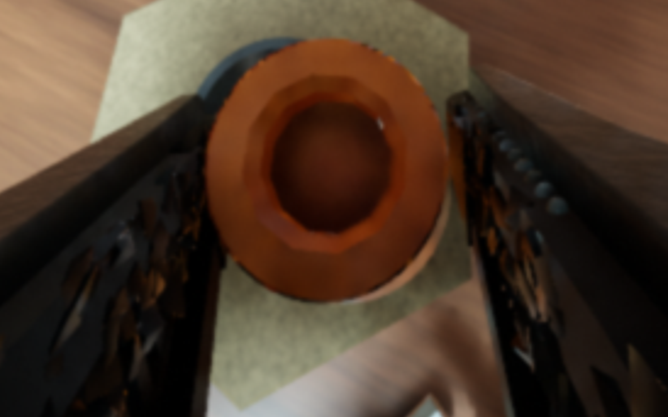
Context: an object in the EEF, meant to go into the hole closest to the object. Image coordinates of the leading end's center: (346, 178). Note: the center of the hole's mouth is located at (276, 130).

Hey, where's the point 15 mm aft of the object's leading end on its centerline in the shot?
(336, 169)
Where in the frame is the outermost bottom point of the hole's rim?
(270, 225)
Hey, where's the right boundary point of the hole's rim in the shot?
(359, 129)
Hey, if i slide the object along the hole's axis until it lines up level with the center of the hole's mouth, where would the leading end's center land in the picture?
(357, 186)
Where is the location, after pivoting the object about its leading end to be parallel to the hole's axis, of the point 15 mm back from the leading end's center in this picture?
(334, 171)
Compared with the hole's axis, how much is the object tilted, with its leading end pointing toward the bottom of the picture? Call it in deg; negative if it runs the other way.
+0.9
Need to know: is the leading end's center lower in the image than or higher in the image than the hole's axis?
Lower
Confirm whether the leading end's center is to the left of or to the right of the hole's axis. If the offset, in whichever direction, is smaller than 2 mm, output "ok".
Right
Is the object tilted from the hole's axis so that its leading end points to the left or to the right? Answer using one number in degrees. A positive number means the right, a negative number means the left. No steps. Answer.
-0.7
